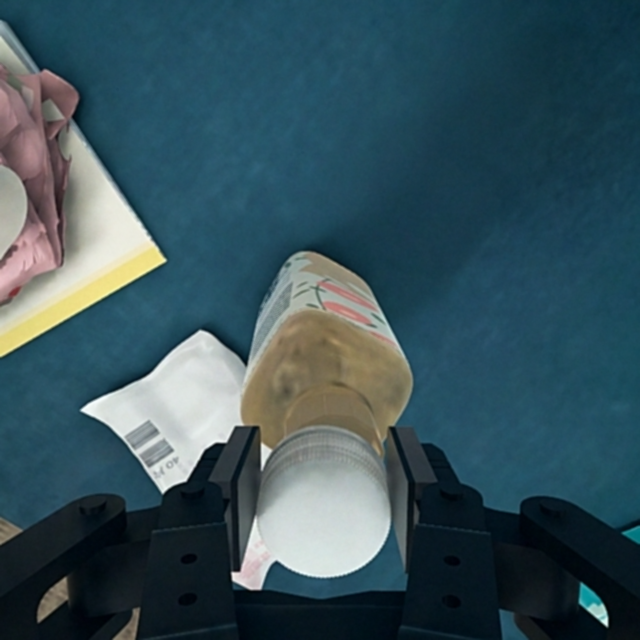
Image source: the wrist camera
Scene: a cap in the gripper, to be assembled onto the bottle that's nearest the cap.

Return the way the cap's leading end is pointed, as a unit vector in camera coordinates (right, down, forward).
[0.01, -0.20, 0.98]
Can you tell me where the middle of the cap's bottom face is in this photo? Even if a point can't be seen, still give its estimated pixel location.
[323, 484]
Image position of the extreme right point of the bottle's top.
[384, 454]
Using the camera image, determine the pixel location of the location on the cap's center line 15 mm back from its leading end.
[323, 512]
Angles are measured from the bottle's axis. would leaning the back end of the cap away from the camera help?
yes
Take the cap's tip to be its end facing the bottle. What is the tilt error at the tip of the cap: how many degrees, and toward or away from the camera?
6.3° away from the camera
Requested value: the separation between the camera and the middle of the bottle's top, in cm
17.3 cm
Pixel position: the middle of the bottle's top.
[333, 459]
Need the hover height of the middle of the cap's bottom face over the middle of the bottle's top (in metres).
0.0093 m
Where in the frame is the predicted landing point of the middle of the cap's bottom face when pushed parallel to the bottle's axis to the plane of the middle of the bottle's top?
[322, 466]
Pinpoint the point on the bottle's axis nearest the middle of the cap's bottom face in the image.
[336, 477]
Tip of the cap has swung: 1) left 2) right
2
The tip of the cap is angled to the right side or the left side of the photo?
It is angled to the right side.
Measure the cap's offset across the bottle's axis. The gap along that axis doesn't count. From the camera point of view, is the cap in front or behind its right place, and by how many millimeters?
Behind, 2.0 mm
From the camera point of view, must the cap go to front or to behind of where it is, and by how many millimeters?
To front, 2.0 mm
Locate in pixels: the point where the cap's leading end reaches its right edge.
[387, 478]
